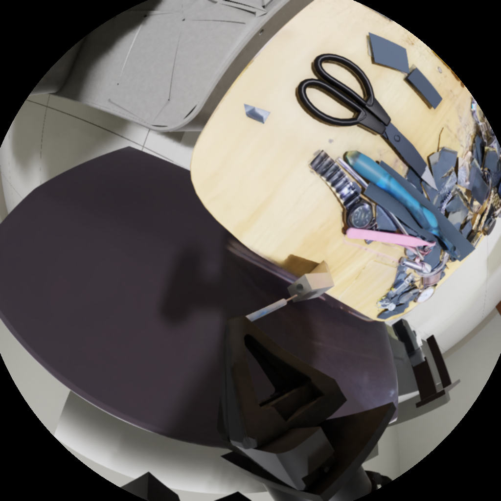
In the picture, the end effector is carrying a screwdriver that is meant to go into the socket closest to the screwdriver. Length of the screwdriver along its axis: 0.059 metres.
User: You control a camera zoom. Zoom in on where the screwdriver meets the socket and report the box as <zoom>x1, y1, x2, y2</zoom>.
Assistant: <zoom>230, 250, 330, 350</zoom>
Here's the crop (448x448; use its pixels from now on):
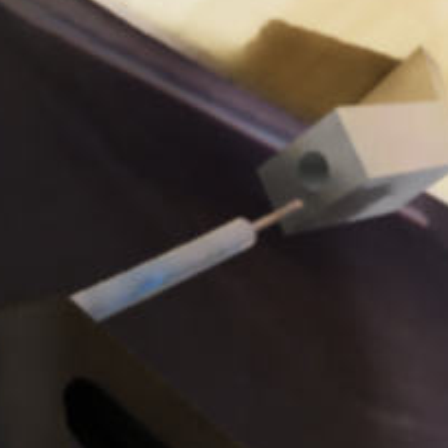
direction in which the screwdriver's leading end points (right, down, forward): [0.82, -0.20, 0.53]
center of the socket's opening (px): (312, 170)
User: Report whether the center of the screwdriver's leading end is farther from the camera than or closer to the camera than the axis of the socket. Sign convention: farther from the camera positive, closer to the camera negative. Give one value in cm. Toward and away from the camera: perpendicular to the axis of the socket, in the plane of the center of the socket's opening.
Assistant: -0.36
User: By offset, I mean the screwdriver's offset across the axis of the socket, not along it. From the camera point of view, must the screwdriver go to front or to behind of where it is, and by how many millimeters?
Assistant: To behind, 3.6 mm
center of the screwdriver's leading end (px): (299, 203)
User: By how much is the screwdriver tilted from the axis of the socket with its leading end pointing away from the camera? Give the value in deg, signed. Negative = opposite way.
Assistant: -7
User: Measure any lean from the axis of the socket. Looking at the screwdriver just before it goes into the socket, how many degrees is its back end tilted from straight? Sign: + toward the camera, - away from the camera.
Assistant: -7°
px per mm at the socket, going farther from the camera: 3.9
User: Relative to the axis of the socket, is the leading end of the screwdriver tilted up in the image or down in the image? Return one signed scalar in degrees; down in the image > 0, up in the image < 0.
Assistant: -14
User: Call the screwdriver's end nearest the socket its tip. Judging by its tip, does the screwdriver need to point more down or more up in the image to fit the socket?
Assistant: down
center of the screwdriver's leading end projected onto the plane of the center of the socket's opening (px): (330, 198)
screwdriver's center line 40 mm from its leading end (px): (130, 287)
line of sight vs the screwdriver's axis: 49 degrees
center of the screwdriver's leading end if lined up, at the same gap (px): (281, 174)
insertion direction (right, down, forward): [0.81, 0.06, 0.59]
